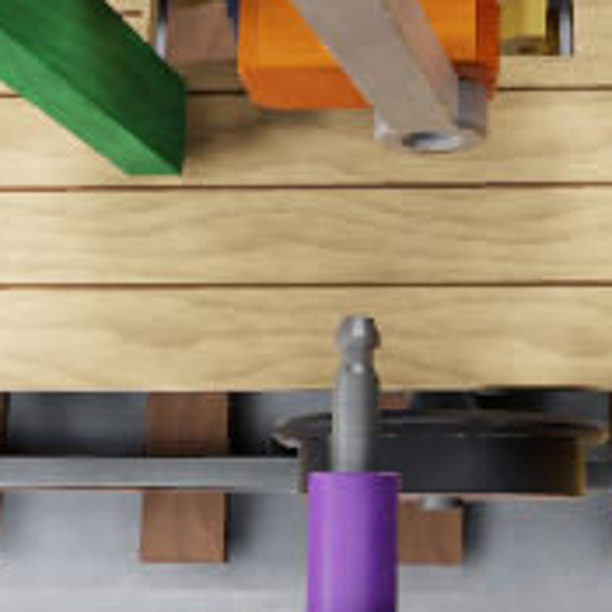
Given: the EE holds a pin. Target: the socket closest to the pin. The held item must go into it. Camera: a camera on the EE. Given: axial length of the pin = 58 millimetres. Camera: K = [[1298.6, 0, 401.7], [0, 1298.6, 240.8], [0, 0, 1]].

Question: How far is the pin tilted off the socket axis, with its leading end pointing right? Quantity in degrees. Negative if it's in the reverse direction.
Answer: +1

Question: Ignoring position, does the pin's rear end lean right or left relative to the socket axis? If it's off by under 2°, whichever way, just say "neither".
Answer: neither

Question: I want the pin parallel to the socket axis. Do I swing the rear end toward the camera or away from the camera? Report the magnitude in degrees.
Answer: 1° toward

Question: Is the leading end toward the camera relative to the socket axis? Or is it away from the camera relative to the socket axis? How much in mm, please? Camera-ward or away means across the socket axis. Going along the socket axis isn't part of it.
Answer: 1.9 mm away

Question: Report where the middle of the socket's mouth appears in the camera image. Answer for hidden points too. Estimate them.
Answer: [431, 140]

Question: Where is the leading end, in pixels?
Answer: [357, 318]

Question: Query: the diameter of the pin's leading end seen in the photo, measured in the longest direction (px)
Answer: 40

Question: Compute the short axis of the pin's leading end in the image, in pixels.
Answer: 5

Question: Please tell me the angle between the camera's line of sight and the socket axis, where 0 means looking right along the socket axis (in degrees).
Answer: 74

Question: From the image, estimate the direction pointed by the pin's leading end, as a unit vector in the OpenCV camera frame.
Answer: [0.01, -0.98, 0.19]

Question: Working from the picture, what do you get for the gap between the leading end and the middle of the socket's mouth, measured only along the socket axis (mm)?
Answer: 23.3

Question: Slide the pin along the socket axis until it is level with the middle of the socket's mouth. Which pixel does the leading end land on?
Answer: [359, 144]
